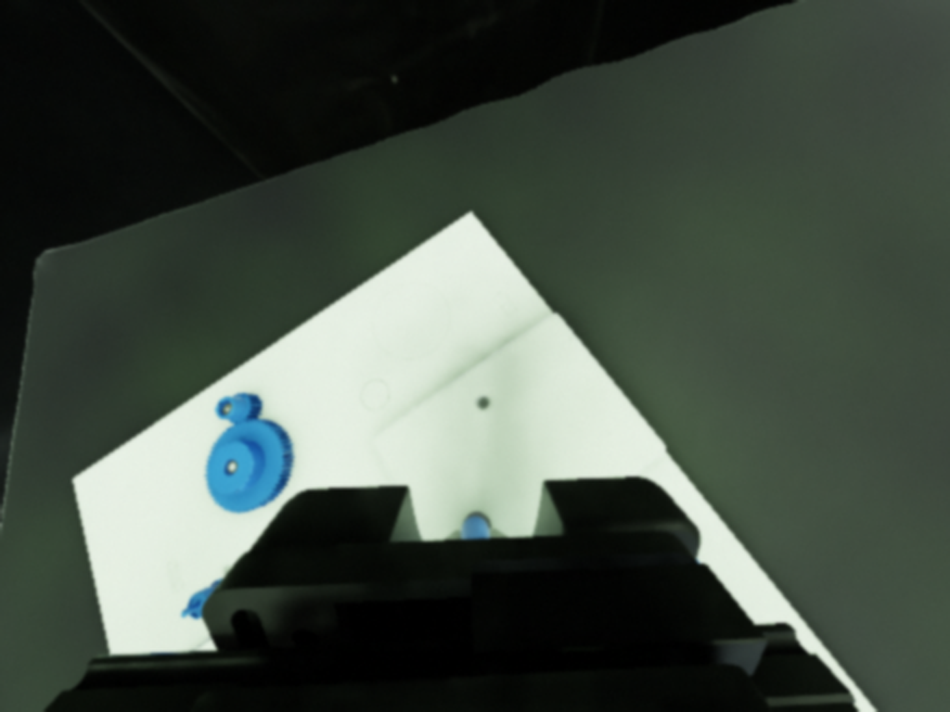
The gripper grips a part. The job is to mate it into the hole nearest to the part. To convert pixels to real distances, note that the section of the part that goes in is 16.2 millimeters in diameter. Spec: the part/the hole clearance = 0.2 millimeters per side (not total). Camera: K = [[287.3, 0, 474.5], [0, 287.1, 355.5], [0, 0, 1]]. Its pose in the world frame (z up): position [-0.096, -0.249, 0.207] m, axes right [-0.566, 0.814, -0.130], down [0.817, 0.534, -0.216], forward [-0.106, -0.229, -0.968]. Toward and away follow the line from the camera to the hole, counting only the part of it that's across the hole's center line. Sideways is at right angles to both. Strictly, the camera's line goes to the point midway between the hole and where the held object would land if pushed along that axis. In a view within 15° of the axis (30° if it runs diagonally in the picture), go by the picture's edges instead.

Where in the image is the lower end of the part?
(475, 530)

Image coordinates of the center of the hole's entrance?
(477, 526)

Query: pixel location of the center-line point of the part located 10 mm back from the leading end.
(475, 537)

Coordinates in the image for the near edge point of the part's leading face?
(479, 516)

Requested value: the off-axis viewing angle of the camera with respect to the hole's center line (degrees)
19

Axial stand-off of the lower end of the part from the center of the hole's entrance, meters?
Hard to tell from this far: probably 0.0000 to 0.0130 m. A closer look would help.

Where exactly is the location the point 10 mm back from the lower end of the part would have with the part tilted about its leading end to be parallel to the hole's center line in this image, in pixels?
(472, 537)

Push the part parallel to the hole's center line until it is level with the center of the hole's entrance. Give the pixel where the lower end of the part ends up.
(476, 527)

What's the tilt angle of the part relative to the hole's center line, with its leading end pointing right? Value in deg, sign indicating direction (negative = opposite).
-7

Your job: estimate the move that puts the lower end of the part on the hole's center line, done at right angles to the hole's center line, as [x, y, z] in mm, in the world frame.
[-0.6, 0.3, 0.0]

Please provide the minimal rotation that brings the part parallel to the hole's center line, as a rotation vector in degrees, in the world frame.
[7, 4, 0]

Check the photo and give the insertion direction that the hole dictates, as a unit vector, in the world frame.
[0.00, 0.00, -1.00]
